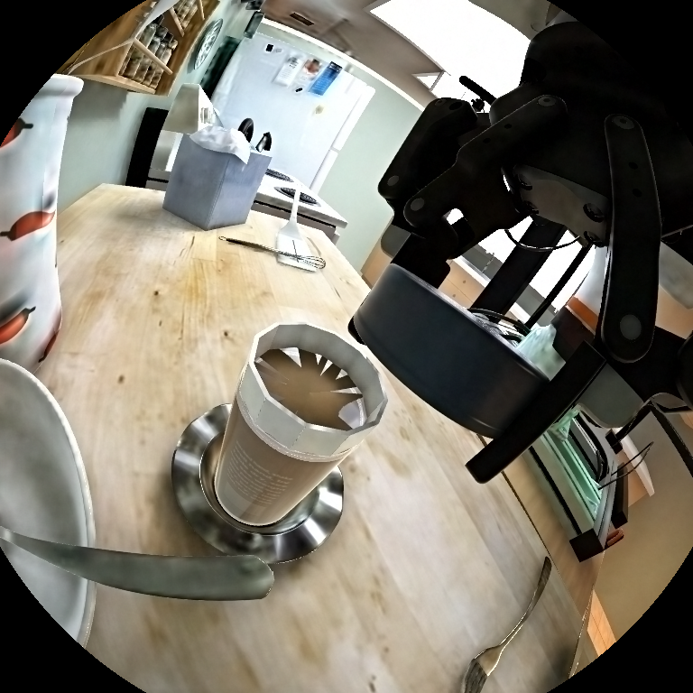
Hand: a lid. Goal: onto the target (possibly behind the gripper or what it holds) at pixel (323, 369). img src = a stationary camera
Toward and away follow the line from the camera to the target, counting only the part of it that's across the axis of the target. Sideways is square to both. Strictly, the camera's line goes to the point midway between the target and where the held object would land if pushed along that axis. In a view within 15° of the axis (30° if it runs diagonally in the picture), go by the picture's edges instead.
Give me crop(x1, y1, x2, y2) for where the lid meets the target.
crop(180, 230, 570, 620)
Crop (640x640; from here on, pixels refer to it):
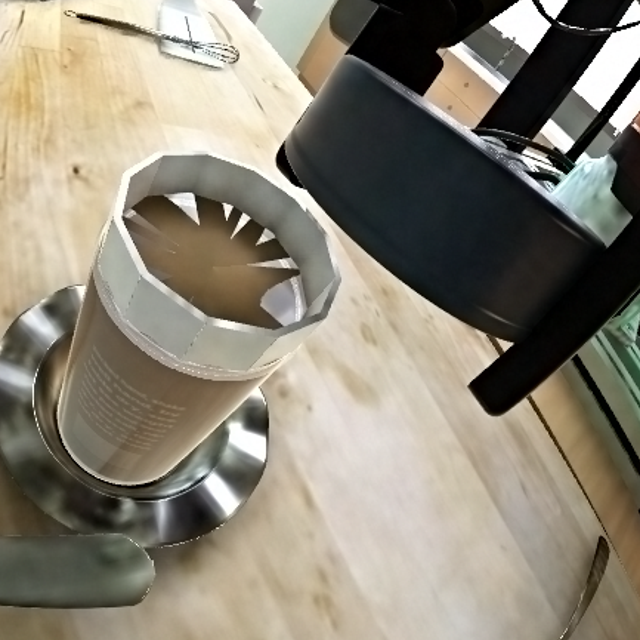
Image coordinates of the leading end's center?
[423, 225]
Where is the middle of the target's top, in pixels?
[235, 229]
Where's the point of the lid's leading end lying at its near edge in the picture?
[417, 294]
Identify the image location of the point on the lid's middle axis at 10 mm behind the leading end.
[460, 175]
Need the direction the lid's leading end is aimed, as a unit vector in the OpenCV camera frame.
[-0.49, 0.79, 0.36]
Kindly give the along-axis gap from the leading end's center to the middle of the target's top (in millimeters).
22.0
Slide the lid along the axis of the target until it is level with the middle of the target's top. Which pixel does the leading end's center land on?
[349, 306]
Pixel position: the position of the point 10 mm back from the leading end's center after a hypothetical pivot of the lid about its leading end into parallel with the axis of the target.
[462, 180]
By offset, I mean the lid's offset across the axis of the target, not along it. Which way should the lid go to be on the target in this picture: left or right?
left
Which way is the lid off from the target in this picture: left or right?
right
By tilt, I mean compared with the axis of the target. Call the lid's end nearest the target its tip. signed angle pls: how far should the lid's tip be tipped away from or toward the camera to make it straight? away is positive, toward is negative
+10°
